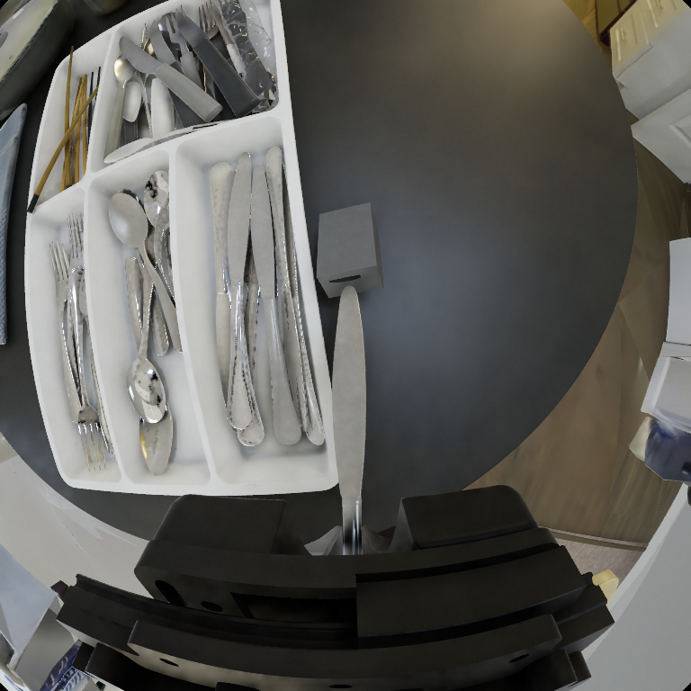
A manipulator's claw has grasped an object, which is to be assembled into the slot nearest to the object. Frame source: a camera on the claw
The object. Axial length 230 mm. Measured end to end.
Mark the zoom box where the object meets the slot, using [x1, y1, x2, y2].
[270, 270, 400, 400]
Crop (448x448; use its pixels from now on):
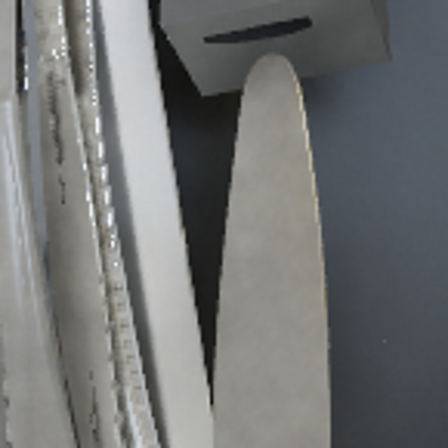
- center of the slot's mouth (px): [257, 33]
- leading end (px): [270, 54]
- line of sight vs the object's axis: 61°
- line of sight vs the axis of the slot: 51°
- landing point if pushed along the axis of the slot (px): [270, 43]

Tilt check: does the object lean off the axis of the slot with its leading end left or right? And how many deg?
0°

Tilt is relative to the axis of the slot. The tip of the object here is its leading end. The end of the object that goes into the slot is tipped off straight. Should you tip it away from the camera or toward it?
away

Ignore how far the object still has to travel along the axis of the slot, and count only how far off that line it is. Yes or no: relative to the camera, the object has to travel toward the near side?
Yes
